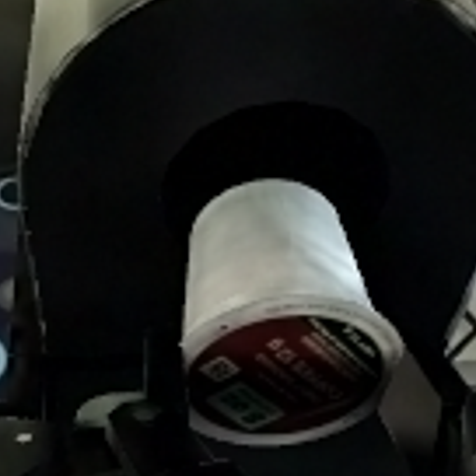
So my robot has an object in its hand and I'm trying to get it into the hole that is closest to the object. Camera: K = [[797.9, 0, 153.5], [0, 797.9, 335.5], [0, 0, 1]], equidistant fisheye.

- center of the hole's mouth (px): [276, 194]
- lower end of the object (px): [264, 232]
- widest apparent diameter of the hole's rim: 233 px
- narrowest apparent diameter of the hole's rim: 167 px
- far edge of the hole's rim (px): [291, 269]
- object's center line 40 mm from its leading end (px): [282, 362]
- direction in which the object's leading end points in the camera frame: [0.00, -0.77, 0.64]
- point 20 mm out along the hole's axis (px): [290, 256]
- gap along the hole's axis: 2.7 mm
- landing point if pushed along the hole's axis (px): [262, 224]
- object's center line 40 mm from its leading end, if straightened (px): [290, 367]

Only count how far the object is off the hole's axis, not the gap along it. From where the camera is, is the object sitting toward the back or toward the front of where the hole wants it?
back

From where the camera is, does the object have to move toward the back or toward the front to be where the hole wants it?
front

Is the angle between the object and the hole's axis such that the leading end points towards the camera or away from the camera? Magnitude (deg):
away, 4°

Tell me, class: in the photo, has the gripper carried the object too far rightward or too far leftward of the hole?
It has carried it too far leftward.

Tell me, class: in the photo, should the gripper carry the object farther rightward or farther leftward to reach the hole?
It should carry it farther rightward.
